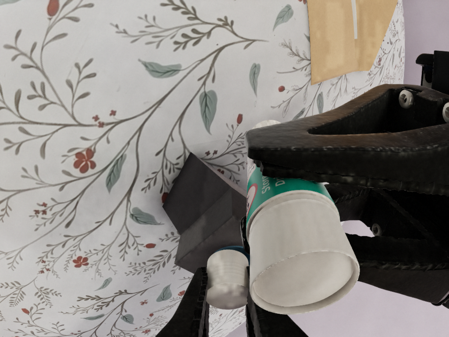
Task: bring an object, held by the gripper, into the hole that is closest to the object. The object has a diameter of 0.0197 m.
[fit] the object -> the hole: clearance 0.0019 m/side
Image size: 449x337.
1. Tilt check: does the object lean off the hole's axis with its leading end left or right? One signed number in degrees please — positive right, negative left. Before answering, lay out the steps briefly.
Leading end at (227, 264)
20 mm back along its center line: (228, 297)
If it were straight, that would be at (227, 300)
The difference has a component of 0.7 px right
At about 2.4 px/mm, that's 0.7 / 2.4 = 0.3 mm
Its tail end leans asin(0.3 / 20) = 1° that way, so its leading end points left
So: -1
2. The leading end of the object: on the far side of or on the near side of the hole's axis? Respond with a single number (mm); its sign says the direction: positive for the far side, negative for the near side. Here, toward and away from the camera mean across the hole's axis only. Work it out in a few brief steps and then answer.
Leading end at (227, 264), hole at (234, 260)
Gap along the axis ≈ 11.4 mm
Pushed straight in, it lands at (227, 246)
Its miss has a component of 13.9 px to the near side
Scale that way ≈ 1.16 px/mm
Offset = 13.9 / 1.16 = 12.0 mm
So: -12.0
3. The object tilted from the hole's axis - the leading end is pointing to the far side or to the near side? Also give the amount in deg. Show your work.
If it were straight, the object would be seen about 53° from end-on
It's seen about 45° from end-on
Its tail end leans 53 - 45 = 8° to the near side, so its leading end points to the far side
So: 8° to the far side
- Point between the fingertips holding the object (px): (226, 276)
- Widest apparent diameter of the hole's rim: 42 px
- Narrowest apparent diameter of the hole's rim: 25 px
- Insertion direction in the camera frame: [0.01, -0.47, 0.88]
